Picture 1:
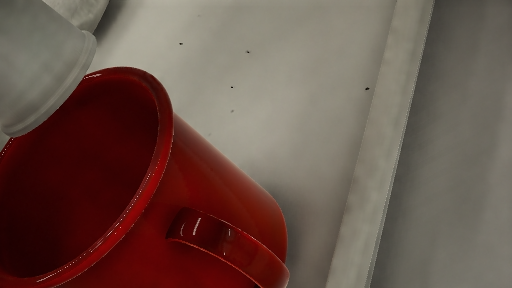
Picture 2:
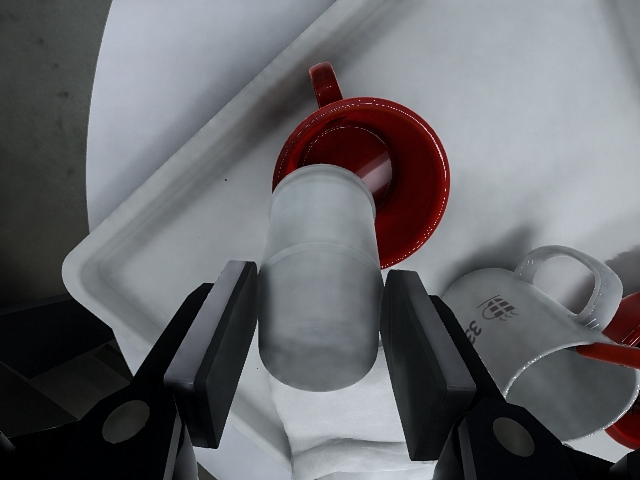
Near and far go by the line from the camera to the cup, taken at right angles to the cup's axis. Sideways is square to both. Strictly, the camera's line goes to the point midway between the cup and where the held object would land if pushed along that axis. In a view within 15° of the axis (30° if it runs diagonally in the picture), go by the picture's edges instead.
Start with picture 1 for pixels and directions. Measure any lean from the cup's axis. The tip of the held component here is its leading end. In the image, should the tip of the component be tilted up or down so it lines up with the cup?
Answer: up

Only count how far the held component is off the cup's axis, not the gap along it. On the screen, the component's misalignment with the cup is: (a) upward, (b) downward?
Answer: (a) upward

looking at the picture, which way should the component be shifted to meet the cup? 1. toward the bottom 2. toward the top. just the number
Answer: 1

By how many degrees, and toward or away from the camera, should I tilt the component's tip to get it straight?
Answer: 14 degrees, away from the camera.

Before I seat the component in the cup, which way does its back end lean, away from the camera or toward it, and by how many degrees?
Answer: Away from the camera, by 14 degrees.

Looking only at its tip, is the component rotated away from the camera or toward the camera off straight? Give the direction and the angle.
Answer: Toward the camera, 14°
